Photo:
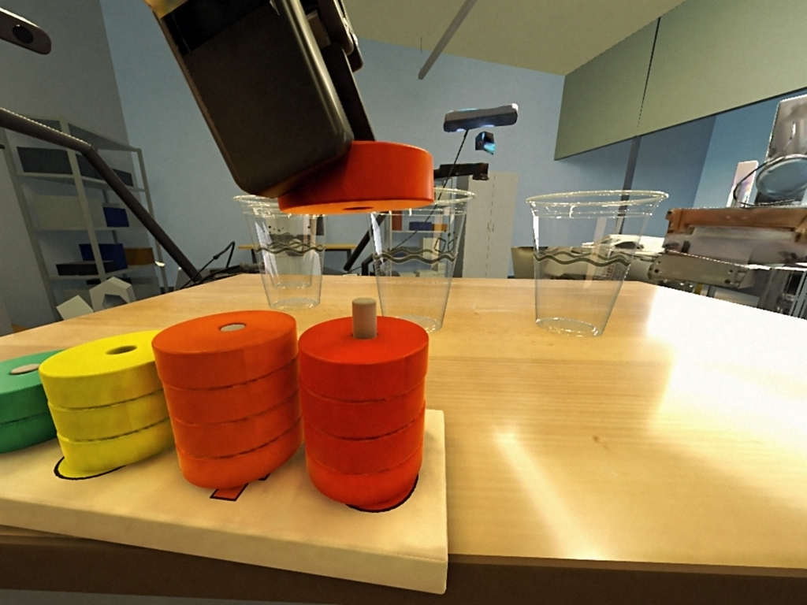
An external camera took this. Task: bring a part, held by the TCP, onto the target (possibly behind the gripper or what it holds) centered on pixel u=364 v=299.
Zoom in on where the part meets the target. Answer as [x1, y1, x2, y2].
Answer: [250, 90, 530, 370]
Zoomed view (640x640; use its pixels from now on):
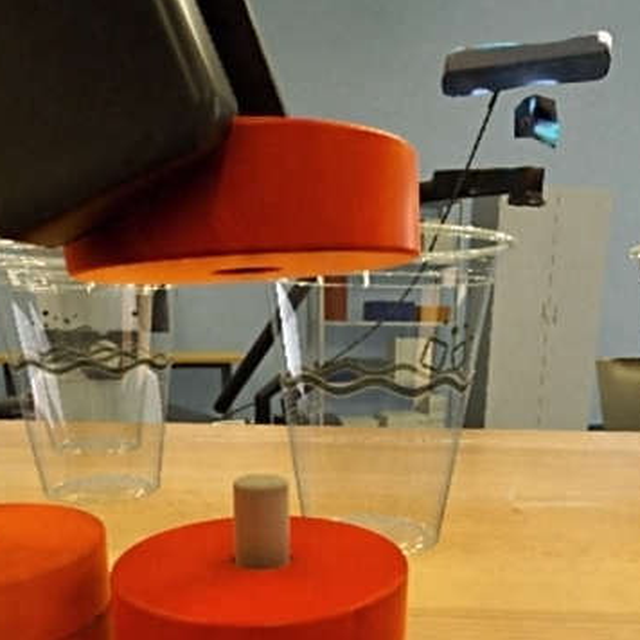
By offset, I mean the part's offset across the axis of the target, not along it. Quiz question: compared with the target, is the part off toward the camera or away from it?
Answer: Toward it
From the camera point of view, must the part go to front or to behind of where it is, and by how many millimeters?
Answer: To behind, 3 mm
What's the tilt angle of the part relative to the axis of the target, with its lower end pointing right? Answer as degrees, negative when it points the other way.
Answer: 5
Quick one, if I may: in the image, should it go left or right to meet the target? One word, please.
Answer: right
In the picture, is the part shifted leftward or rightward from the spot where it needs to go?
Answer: It's shifted leftward.
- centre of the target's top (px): [260, 479]
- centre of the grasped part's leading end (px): [250, 271]
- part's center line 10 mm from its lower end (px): [240, 171]
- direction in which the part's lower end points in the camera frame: [0.06, 0.97, 0.25]
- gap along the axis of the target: 2.4 cm
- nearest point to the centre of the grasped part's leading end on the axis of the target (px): [256, 273]
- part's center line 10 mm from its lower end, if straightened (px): [248, 171]
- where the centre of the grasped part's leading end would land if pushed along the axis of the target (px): [255, 484]
